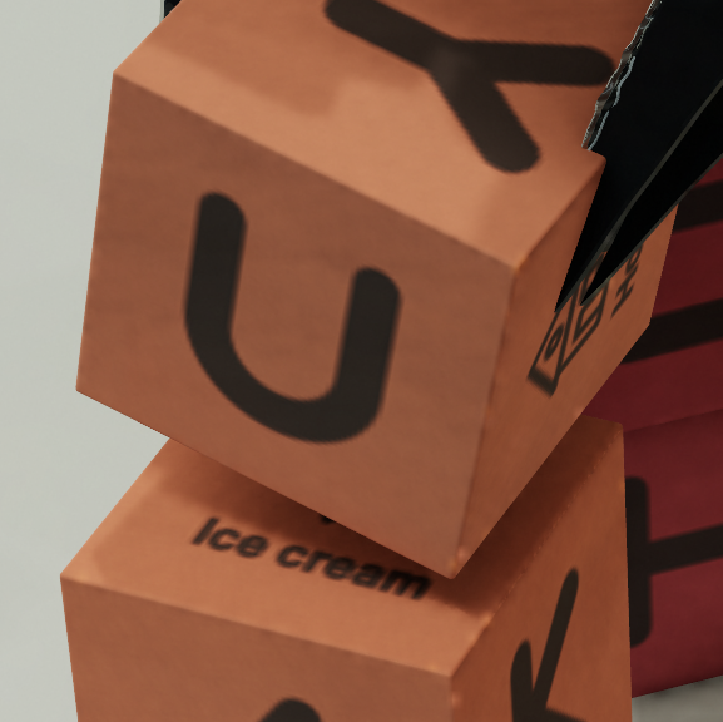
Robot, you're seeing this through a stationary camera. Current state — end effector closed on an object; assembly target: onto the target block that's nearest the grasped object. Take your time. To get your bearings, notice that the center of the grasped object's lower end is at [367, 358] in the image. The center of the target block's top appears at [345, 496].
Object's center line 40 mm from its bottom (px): [413, 104]
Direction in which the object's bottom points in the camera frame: [-0.14, 0.69, 0.71]
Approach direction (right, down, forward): [0.05, 0.81, 0.59]
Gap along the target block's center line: 14 mm
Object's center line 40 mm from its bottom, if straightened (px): [346, 65]
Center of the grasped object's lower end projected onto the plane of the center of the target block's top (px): [373, 451]
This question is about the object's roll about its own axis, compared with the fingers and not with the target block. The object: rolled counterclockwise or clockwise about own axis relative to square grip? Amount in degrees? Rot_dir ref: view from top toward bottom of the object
0 degrees
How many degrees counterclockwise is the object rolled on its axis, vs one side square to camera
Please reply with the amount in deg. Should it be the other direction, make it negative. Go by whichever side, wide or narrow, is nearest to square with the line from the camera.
-22
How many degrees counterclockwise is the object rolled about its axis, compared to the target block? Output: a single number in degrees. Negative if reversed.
-4
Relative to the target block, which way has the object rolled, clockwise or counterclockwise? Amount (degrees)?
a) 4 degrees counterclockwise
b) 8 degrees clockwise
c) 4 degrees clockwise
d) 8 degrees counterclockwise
c
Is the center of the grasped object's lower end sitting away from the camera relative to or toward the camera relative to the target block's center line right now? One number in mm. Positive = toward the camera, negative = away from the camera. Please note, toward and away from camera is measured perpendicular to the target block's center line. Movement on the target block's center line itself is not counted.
-8
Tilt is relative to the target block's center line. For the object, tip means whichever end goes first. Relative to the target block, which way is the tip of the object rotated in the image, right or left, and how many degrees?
Left, 10 degrees
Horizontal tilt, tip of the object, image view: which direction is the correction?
Right
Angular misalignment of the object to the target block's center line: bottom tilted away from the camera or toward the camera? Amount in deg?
Away, 10 degrees
